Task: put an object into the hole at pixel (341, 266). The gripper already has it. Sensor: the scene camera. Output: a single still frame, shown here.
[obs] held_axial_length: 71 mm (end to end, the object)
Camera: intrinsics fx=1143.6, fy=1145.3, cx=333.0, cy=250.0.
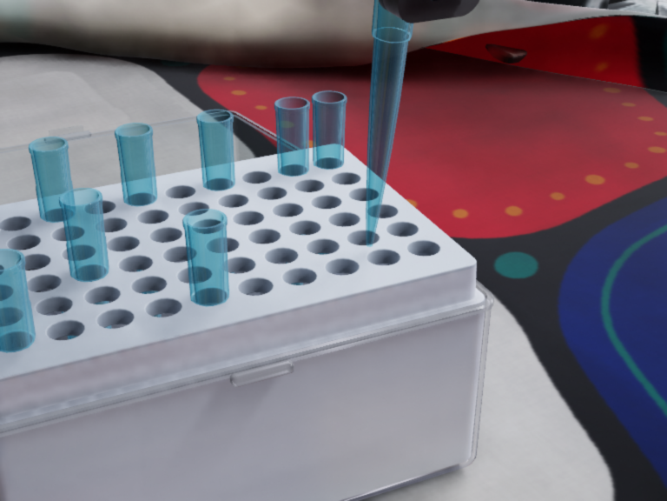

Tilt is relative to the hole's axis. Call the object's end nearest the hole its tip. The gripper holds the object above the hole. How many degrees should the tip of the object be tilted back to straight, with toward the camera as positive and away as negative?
+5°
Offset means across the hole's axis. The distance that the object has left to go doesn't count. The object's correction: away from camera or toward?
Toward the camera.
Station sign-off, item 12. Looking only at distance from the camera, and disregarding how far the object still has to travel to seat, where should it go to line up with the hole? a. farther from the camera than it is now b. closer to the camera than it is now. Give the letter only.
b
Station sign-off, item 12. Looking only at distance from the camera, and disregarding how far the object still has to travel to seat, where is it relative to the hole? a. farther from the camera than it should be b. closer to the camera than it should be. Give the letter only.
a
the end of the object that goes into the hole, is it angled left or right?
left
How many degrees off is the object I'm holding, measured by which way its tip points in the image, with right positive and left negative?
-4°
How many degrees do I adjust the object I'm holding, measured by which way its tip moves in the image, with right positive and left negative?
4°
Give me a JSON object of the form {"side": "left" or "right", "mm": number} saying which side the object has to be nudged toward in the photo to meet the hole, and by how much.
{"side": "left", "mm": 6.3}
